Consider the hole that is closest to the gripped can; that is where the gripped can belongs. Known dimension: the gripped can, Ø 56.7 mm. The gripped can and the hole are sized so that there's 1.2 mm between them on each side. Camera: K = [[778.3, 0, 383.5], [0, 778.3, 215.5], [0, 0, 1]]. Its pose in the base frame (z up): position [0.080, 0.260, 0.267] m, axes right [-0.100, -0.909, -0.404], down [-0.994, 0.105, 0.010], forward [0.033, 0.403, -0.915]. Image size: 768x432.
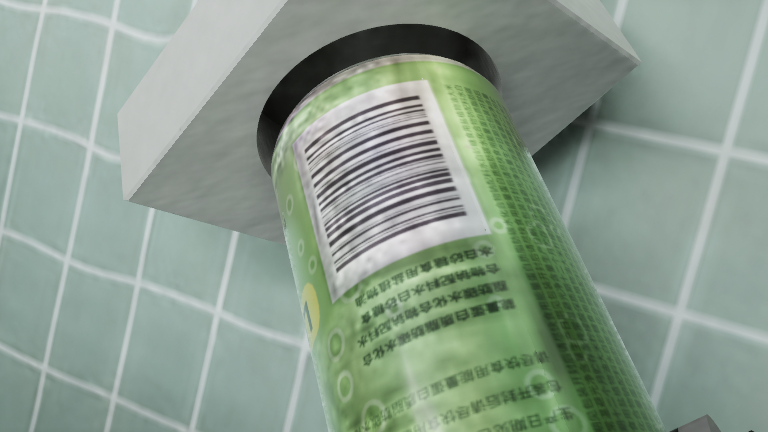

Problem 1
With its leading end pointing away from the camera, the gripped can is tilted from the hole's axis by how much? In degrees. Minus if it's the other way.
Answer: -1

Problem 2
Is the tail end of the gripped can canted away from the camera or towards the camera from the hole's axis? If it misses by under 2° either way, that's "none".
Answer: none

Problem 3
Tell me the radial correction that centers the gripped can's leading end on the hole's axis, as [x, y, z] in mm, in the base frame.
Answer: [1.6, -0.6, 2.3]

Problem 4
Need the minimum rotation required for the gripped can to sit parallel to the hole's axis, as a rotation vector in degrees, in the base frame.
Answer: [0, 1, 0]

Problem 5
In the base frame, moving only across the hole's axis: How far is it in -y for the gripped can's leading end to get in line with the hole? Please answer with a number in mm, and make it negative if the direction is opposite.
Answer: +0.6

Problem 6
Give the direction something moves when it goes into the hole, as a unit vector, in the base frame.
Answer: [0.81, 0.38, -0.44]

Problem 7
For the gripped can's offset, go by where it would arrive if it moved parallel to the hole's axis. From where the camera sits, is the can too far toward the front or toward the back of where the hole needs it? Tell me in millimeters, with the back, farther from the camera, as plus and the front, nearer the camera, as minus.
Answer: +2.9 mm
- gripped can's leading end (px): x=385, y=136
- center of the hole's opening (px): x=382, y=126
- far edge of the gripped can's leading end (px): x=407, y=198
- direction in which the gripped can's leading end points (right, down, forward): [-0.25, -0.78, 0.58]
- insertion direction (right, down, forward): [-0.25, -0.77, 0.59]
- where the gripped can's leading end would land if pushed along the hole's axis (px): x=384, y=134
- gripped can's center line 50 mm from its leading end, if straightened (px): x=448, y=314
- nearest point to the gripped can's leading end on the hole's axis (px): x=383, y=128
